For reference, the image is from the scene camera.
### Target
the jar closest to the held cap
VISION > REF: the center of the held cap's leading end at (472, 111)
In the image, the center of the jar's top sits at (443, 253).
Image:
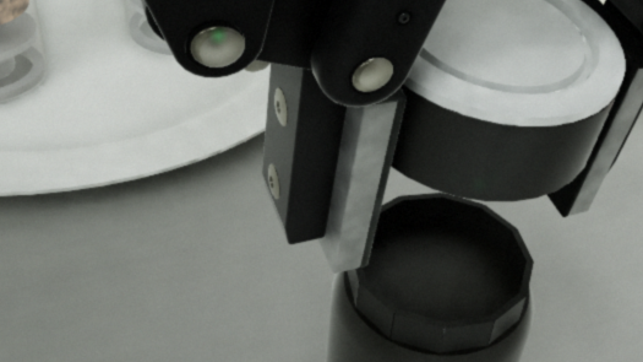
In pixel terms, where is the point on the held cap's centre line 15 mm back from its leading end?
(494, 36)
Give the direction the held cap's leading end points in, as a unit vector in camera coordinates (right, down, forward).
[-0.23, 0.73, 0.64]
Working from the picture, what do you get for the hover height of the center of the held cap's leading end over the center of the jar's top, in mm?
34.0 mm
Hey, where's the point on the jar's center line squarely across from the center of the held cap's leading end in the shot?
(473, 110)
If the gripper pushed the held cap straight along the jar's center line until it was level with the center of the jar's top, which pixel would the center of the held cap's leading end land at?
(441, 255)
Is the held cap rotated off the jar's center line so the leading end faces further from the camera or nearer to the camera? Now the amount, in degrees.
further, 4°
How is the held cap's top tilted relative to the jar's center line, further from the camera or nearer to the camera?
nearer
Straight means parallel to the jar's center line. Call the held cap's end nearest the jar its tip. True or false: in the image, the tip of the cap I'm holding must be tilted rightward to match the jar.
True
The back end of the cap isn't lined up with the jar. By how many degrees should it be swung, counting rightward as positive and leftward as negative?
-4°
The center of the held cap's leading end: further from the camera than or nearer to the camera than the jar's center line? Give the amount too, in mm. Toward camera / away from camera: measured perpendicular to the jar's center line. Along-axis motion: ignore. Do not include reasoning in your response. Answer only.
nearer, 0.4 mm
